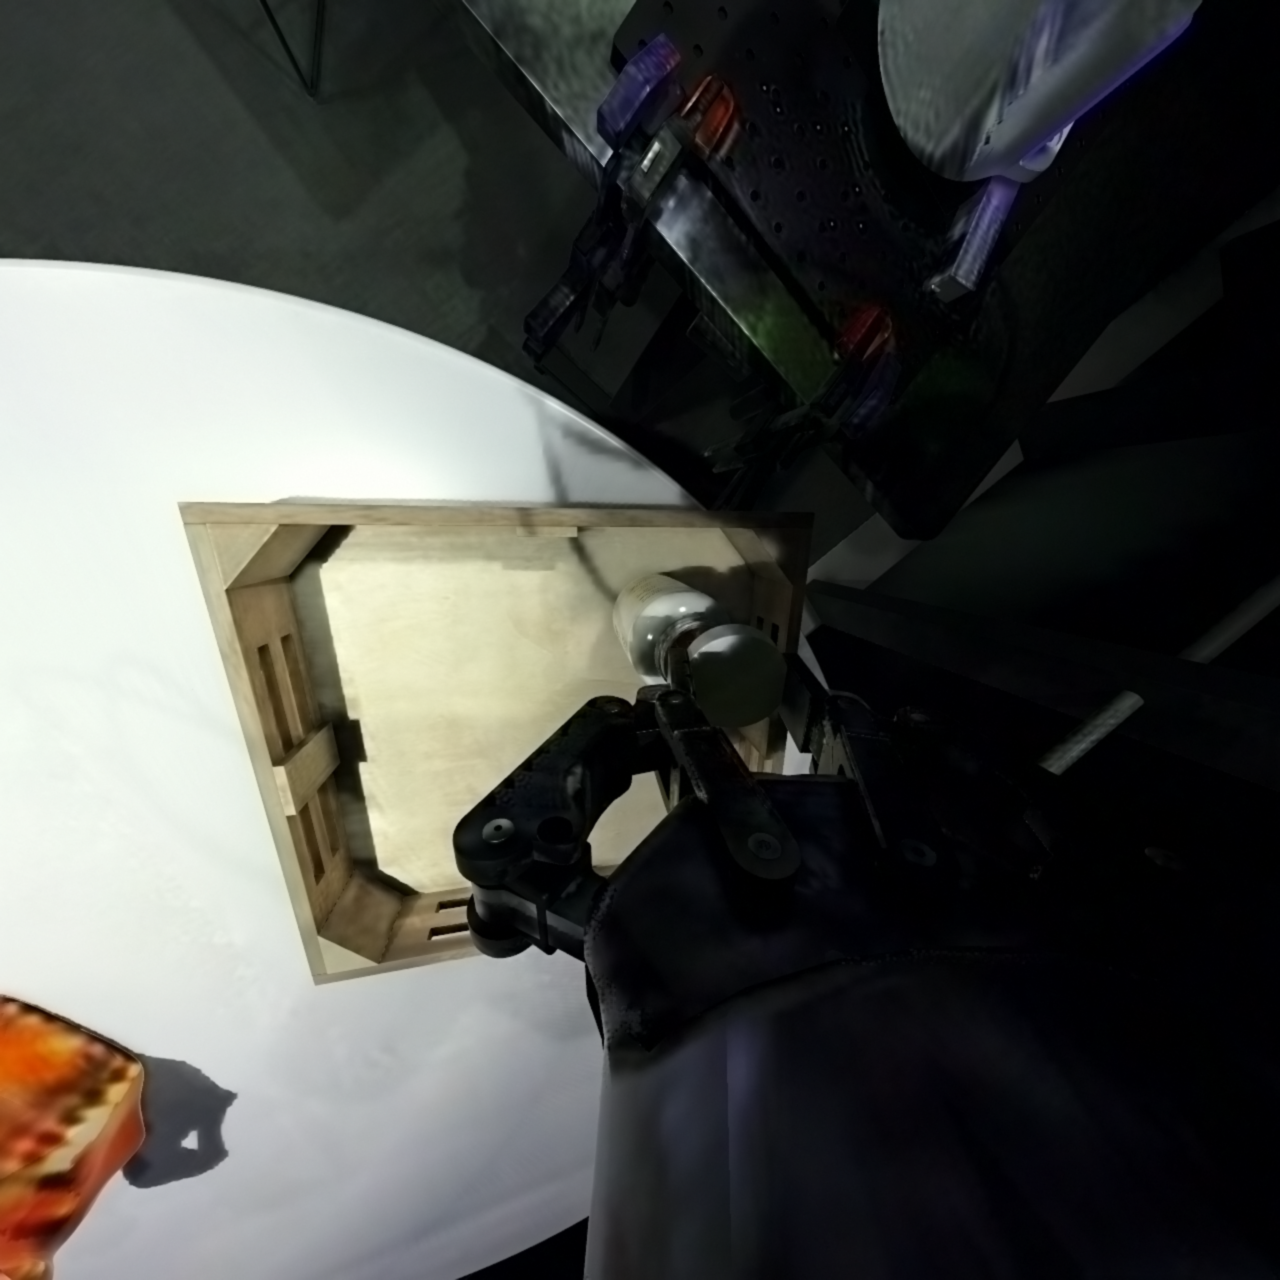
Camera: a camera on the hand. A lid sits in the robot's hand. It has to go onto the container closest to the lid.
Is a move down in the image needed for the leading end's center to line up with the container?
Yes

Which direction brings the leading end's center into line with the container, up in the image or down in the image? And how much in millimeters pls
Down, 4.8 mm

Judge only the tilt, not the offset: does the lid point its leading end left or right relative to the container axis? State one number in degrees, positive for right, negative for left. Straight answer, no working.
+13

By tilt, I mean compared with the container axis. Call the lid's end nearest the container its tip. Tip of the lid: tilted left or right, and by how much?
Right by 13°

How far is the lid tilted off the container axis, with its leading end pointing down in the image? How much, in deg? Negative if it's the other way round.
-5

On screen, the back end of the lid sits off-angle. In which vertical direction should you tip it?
Up

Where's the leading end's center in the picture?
(730, 670)

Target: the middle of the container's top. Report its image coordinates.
(699, 660)

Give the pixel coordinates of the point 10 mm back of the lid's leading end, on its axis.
(735, 682)

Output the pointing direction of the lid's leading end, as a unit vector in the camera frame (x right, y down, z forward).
[0.03, -0.37, 0.93]

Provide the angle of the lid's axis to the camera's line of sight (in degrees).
28°

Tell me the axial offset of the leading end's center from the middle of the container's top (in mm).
27.2 mm

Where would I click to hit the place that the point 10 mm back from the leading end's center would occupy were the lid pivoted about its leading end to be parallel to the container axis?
(741, 679)

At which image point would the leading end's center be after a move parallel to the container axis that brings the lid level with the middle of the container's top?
(706, 650)
